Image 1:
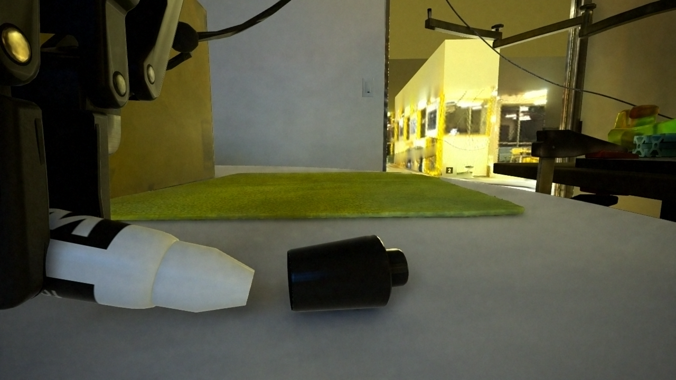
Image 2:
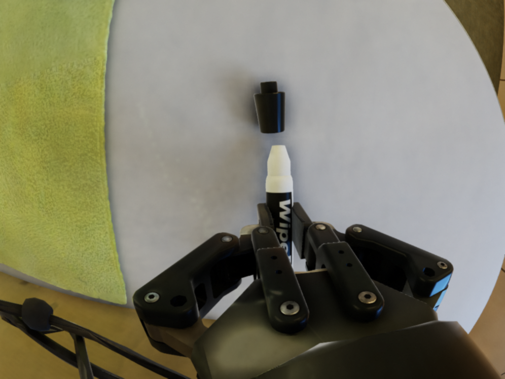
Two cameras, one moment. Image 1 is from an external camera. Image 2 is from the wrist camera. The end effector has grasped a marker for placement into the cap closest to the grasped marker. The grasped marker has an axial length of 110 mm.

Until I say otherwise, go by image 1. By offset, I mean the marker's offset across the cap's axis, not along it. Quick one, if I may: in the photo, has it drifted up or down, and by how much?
Down, 1 mm
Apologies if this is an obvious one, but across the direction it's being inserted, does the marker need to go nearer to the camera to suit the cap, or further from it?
further
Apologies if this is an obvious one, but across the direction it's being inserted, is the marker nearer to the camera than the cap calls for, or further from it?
nearer
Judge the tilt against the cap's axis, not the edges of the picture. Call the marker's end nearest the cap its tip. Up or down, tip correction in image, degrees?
Up 17.2°
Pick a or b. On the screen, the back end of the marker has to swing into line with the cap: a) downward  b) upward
a
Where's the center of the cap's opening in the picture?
[291, 280]
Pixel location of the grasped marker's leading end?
[250, 287]
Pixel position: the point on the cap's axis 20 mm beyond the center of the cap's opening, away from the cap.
[206, 289]
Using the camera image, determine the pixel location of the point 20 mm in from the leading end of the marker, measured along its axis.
[160, 270]
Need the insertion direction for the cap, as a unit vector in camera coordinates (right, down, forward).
[0.97, -0.05, 0.23]
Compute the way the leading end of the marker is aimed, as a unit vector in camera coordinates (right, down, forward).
[0.95, 0.25, 0.18]
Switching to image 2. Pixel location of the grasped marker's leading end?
[278, 145]
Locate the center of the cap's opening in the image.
[272, 130]
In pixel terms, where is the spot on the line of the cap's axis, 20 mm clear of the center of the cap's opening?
[274, 161]
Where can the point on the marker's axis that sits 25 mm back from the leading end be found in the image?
[279, 185]
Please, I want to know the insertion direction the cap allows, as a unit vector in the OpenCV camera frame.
[-0.10, -0.91, -0.39]
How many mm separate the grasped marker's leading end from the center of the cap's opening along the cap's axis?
10 mm
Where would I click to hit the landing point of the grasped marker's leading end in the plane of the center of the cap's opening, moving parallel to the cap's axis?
[277, 130]
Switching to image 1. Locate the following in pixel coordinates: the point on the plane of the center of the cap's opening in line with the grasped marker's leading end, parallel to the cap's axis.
[291, 282]
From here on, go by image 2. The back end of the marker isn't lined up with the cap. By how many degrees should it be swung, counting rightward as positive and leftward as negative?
+2.6°
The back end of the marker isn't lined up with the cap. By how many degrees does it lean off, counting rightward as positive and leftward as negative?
-2.6°
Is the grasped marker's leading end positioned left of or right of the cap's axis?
Right
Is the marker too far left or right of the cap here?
right
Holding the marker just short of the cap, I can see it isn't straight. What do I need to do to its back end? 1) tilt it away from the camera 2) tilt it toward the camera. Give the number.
1
